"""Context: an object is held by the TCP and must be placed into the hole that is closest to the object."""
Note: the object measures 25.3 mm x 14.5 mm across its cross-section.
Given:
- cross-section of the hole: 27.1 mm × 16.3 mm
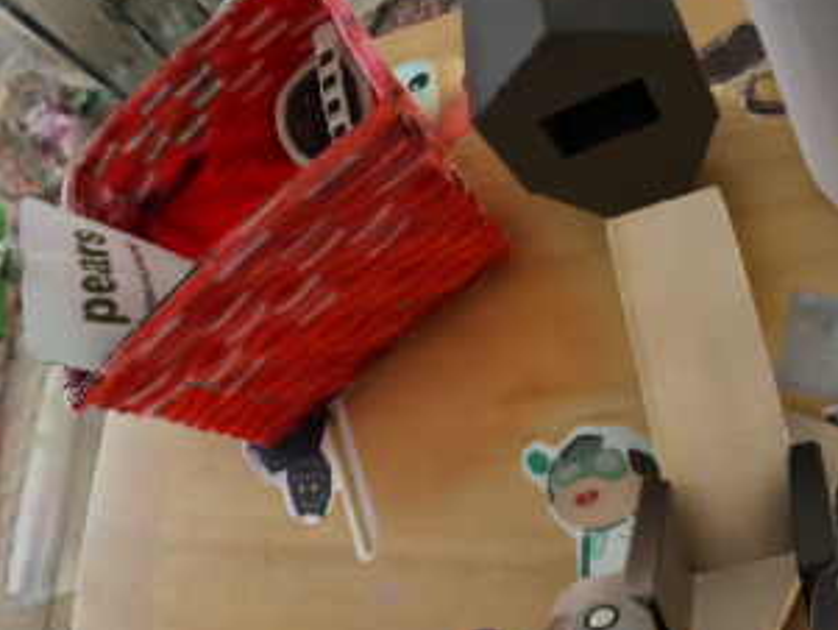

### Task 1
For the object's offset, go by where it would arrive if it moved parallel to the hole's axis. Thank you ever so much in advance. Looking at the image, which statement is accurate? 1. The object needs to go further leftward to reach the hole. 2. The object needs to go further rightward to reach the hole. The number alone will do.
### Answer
1
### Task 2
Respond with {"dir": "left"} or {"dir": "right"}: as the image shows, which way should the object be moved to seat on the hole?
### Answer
{"dir": "left"}
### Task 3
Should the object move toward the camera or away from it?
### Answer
toward
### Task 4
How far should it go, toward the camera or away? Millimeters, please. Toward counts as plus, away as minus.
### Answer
+2 mm
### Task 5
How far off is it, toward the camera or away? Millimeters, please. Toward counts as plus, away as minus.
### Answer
-2 mm
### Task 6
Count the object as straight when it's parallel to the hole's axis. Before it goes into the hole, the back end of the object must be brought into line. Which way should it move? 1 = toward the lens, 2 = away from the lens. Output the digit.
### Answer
1
